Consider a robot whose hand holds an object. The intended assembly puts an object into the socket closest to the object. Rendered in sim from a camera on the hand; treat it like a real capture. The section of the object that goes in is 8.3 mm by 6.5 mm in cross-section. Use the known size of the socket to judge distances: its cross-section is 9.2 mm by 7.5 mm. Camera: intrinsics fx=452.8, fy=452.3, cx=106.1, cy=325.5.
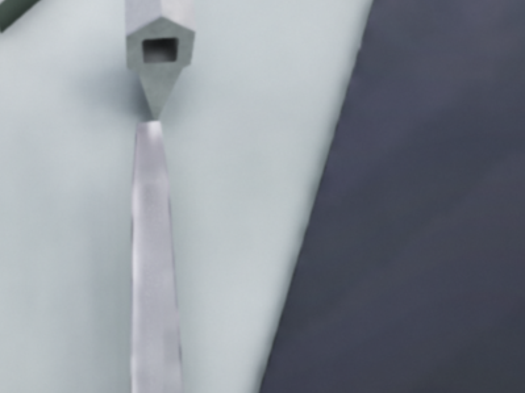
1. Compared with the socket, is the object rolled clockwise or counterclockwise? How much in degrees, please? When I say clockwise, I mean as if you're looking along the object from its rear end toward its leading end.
counterclockwise, 4°

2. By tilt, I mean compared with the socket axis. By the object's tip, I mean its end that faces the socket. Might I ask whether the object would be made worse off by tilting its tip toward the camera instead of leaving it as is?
Yes

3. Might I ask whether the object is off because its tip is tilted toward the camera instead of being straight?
Yes

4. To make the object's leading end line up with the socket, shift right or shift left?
right

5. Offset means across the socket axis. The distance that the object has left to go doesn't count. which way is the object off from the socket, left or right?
left
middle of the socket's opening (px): [159, 50]
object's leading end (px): [148, 127]
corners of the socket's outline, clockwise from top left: [141, 39], [179, 37], [176, 61], [141, 63]
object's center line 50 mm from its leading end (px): [155, 327]
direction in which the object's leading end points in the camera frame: [-0.01, -0.98, 0.21]
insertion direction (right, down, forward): [-0.01, -0.97, 0.25]
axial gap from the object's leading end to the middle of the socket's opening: 22.8 mm
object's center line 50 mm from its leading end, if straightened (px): [156, 324]
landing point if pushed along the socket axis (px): [145, 52]
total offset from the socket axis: 3.6 mm
